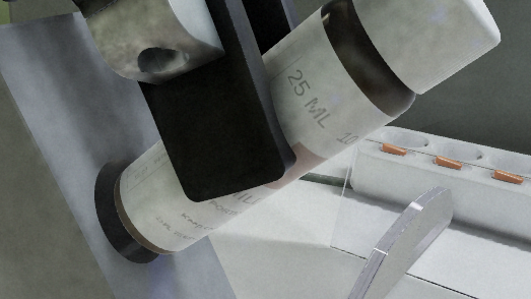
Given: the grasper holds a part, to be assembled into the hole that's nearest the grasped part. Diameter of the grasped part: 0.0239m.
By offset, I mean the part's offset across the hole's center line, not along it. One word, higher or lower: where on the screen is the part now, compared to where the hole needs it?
lower
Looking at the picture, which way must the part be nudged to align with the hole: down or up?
Up
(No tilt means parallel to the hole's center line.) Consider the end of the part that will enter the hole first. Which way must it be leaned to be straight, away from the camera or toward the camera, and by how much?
Toward the camera, 3°
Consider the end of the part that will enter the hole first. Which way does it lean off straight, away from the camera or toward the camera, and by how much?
Away from the camera, 3°
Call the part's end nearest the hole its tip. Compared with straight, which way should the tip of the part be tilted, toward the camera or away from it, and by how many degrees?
Toward the camera, 3°
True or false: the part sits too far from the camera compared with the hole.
True
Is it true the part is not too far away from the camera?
No
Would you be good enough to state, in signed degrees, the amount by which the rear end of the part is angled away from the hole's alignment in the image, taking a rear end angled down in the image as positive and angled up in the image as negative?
-13°
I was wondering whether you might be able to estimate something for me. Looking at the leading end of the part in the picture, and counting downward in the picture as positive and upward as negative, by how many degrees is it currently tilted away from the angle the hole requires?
+13°
